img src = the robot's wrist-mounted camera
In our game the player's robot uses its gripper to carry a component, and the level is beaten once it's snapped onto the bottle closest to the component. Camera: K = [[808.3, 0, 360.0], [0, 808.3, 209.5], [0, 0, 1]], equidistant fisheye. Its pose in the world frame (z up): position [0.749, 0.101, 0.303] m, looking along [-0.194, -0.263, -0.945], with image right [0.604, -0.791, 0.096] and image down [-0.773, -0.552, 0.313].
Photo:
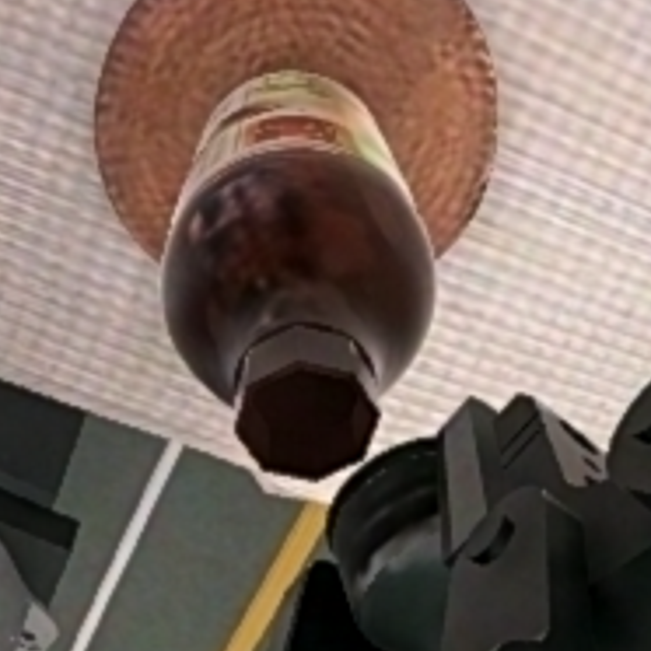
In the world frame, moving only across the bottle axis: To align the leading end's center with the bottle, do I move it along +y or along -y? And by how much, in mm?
17.2 mm +y
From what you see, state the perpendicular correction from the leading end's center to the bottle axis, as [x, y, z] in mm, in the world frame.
[-4.3, 17.2, 0.0]
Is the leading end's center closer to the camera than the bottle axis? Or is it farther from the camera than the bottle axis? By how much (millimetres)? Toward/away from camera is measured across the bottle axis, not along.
9.1 mm farther
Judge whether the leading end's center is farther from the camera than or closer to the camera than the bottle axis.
farther
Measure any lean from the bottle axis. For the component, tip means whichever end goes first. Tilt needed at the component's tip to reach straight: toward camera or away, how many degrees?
Away, 4°
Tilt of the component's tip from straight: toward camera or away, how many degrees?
Toward, 4°
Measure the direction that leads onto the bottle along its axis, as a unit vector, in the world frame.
[0.00, 0.00, -1.00]
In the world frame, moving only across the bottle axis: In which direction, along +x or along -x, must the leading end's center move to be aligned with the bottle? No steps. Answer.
-x
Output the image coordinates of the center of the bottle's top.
x=307, y=424
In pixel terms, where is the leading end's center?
x=422, y=513
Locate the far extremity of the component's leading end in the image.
x=428, y=576
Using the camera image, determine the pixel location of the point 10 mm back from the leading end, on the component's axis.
x=442, y=558
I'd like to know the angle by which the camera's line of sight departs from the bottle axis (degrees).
34
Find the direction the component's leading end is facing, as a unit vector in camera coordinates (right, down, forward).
[-0.23, -0.35, 0.91]
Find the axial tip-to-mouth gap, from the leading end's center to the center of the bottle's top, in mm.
15.6
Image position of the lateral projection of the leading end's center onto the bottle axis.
x=312, y=483
